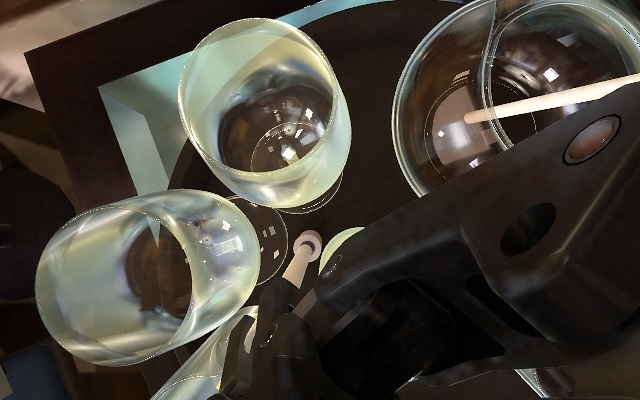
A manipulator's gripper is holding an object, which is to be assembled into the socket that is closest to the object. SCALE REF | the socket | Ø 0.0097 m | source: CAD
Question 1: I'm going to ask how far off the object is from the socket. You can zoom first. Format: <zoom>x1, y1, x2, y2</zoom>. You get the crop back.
<zoom>250, 180, 350, 280</zoom>
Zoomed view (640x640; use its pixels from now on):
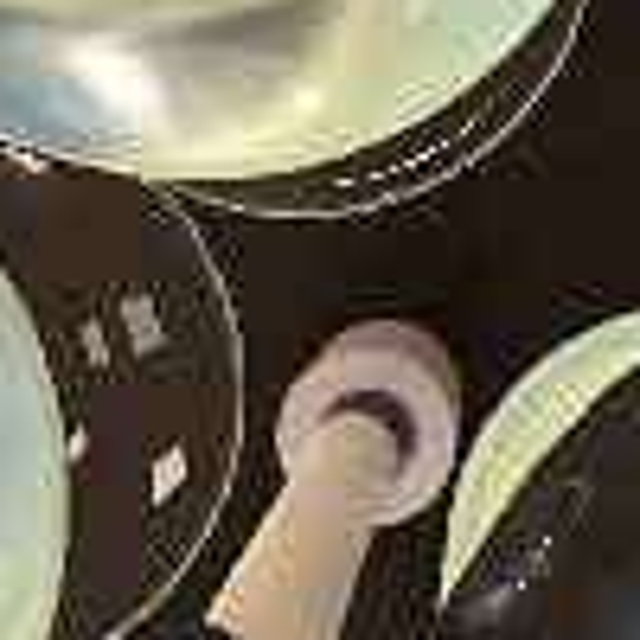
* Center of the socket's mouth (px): x=367, y=438
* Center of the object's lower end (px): x=354, y=454
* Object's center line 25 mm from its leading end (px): x=340, y=483
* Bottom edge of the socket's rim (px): x=367, y=489
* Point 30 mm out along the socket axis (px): x=355, y=466
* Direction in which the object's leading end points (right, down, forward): [0.02, -0.01, 1.00]
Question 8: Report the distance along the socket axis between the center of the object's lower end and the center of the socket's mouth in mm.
Hard to tell when looking along the axis: probably 0 to 14 mm. A look from the side would settle it.
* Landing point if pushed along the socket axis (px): x=355, y=450
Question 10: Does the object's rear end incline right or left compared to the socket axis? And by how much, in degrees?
1 deg left
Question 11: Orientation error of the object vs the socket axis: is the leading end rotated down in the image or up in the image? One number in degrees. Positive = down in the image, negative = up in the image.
-1
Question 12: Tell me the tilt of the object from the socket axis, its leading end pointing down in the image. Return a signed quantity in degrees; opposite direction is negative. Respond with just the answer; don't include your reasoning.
-1
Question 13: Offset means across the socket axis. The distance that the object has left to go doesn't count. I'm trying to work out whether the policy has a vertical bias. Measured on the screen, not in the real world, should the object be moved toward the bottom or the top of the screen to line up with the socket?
Top
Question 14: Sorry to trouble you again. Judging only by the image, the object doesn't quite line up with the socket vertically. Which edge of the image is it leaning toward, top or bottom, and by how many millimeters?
Bottom, 1 mm
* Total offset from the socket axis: 2 mm
